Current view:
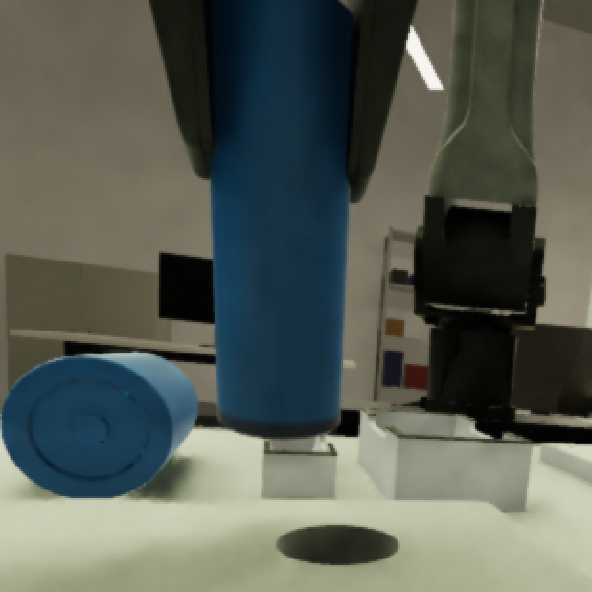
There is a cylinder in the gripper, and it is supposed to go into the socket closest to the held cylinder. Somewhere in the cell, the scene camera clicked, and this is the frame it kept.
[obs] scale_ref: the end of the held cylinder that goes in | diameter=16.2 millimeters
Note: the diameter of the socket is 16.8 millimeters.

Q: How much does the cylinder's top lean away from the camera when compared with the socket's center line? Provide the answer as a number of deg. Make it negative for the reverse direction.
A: -10
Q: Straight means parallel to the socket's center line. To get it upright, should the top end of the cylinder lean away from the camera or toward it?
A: away
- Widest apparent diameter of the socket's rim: 123 px
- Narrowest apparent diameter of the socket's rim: 39 px
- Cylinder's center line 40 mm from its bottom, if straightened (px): [295, 120]
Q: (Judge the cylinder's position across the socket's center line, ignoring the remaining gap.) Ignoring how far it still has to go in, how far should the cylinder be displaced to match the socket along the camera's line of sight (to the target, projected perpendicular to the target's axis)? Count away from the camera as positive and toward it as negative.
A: -5.2 mm
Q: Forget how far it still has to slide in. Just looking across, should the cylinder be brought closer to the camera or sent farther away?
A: closer
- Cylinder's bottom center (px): [281, 422]
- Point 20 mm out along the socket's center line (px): [348, 402]
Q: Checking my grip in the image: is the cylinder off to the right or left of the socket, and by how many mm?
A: Left, 8.8 mm
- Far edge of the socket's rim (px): [337, 524]
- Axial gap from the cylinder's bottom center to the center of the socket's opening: 0.0160 m
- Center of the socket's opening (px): [339, 542]
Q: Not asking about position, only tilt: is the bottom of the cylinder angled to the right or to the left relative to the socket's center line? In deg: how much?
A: Right, 1°
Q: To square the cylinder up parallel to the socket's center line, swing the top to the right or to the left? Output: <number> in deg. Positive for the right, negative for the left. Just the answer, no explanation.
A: 1
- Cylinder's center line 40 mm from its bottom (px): [285, 100]
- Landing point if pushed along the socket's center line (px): [275, 530]
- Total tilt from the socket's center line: 10°
